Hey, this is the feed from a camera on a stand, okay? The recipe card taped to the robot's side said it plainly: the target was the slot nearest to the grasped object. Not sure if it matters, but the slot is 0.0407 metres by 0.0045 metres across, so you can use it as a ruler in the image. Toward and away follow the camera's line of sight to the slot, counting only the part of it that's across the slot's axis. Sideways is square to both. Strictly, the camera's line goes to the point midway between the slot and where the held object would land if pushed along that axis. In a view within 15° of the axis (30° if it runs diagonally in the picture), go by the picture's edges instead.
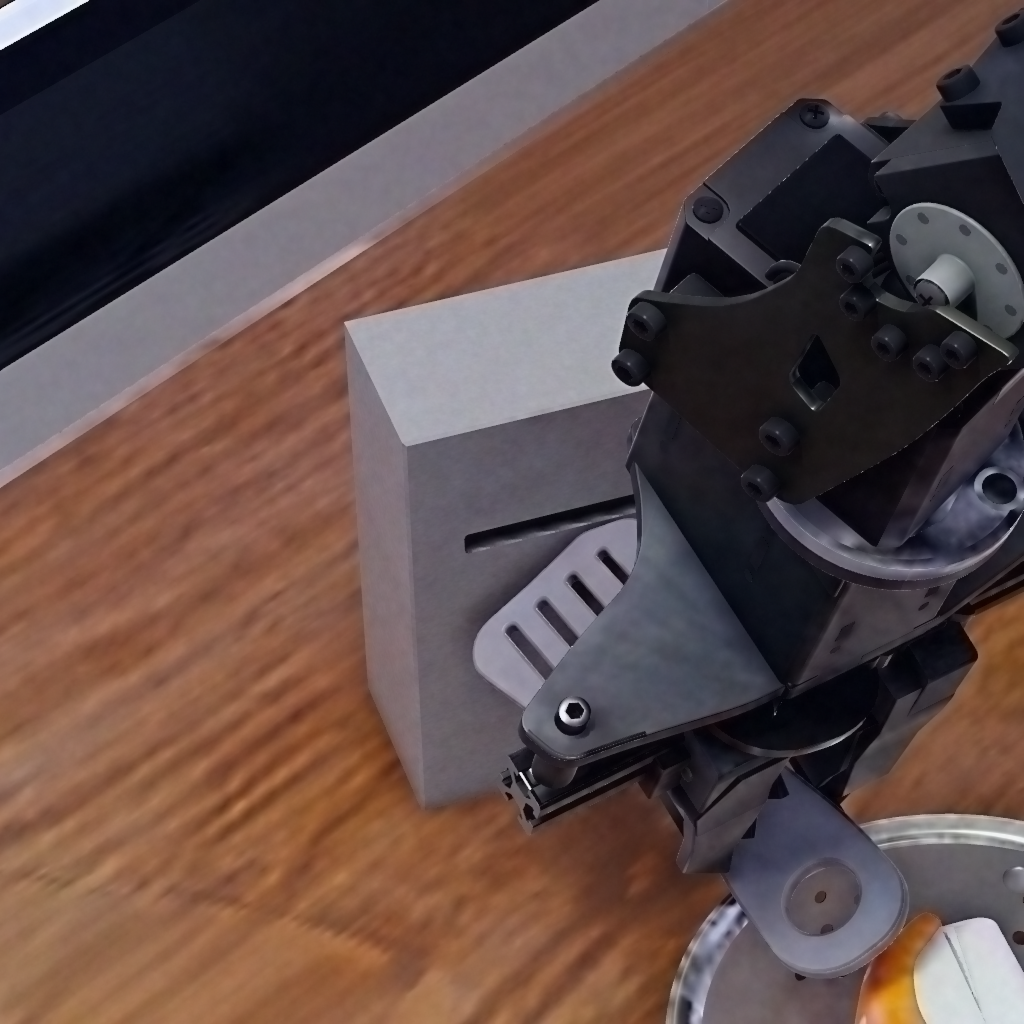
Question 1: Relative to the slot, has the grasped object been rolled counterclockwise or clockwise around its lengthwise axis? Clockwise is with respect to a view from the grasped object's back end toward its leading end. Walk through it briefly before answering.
Across its leading end, its midline runs from (481, 622) to (598, 523)
Matched to the slot, that would run from (474, 601) to (604, 545)
So it's rolled about 26° counterclockwise
Final answer: Counterclockwise
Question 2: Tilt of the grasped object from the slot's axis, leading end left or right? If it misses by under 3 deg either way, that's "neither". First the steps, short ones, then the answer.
Leading end at (540, 573)
50 mm back along its center line: (698, 753)
If it were straight, that would be at (640, 771)
The difference has a component of 60.1 px right
At about 6.06 px/mm, that's 60.1 / 6.06 = 9.9 mm
Its back end leans asin(9.9 / 50) = 11° that way, so its leading end points left
Final answer: Left
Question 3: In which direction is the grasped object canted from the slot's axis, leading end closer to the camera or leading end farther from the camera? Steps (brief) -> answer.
If it were straight, the grasped object would be seen about 47° from end-on
It's seen about 52° from end-on
Its back end leans 52 - 47 = 5° farther from the camera, so its leading end points closer to the camera
Final answer: Closer
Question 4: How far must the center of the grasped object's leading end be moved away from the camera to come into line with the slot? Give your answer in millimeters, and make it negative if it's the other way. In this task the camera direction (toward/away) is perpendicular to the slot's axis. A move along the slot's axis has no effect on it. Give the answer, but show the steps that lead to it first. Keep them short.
Leading end at (540, 573), slot at (575, 517)
Gap along the axis ≈ 2.8 mm
Pushed straight in, it lands at (534, 562)
Its miss has a component of 21.5 px farther from the camera
Scale that way ≈ 3.95 px/mm
Offset = 21.5 / 3.95 = 5.4 mm
Final answer: -5.4
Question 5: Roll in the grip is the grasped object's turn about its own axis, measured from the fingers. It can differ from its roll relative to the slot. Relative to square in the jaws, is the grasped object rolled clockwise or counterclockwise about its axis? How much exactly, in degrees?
25 deg counterclockwise
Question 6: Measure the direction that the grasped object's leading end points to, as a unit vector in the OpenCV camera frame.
[-0.52, -0.58, 0.62]
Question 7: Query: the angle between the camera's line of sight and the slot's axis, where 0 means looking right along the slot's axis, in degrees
46
